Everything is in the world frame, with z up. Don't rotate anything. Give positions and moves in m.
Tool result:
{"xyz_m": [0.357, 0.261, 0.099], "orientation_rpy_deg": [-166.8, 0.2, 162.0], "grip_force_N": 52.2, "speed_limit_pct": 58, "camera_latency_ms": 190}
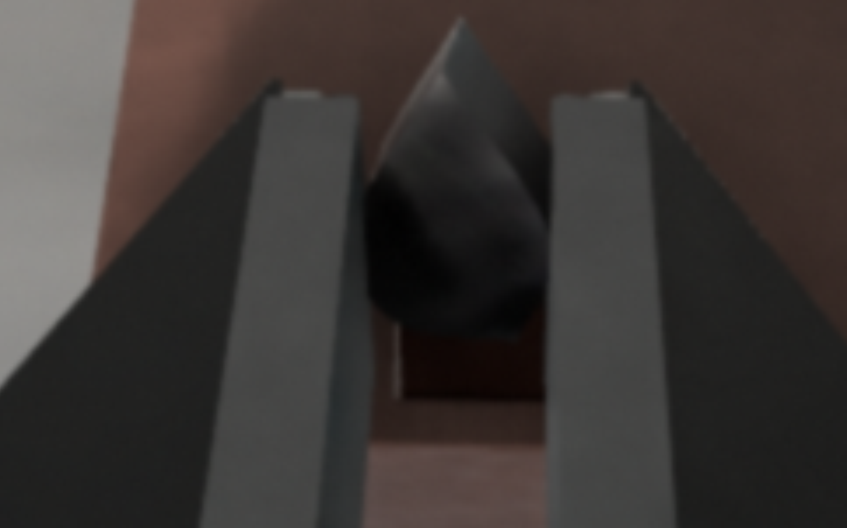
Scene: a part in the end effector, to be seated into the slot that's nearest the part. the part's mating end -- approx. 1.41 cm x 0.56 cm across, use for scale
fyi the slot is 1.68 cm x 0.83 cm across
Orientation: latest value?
[-166.8, 0.2, 162.0]
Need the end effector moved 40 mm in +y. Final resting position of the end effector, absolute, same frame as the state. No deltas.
[0.357, 0.301, 0.099]
